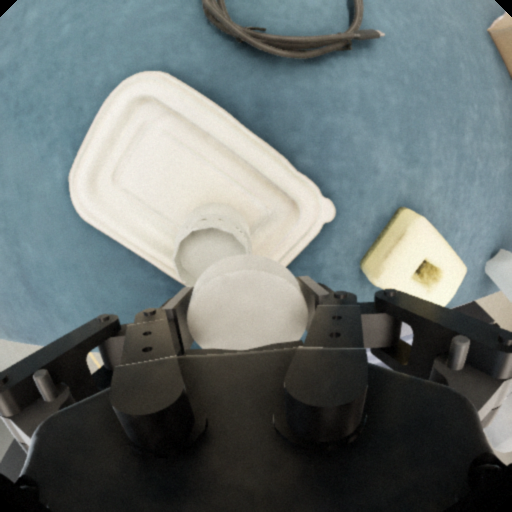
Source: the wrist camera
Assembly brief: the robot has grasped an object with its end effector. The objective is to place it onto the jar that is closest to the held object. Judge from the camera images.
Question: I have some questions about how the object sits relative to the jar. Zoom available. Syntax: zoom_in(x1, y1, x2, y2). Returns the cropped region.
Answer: zoom_in(100, 170, 330, 400)
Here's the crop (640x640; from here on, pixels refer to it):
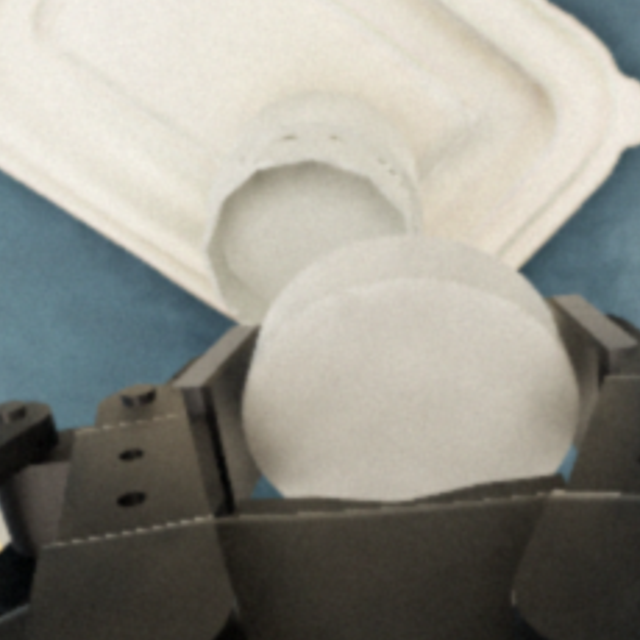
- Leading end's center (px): (408, 372)
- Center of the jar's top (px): (308, 258)
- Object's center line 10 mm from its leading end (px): (410, 408)
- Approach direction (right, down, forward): [-0.08, -0.46, 0.88]
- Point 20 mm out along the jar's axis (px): (300, 309)
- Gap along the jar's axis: 32.9 mm
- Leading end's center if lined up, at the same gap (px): (294, 351)
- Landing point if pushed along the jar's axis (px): (400, 277)
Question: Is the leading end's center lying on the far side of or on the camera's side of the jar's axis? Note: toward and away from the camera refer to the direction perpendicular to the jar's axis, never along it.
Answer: Far side
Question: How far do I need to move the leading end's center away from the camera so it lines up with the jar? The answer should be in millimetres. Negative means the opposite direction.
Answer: -3.9
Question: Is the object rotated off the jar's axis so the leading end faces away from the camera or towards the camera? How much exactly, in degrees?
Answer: 2.3 deg away
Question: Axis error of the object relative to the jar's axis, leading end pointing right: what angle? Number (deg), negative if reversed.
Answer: +1.3
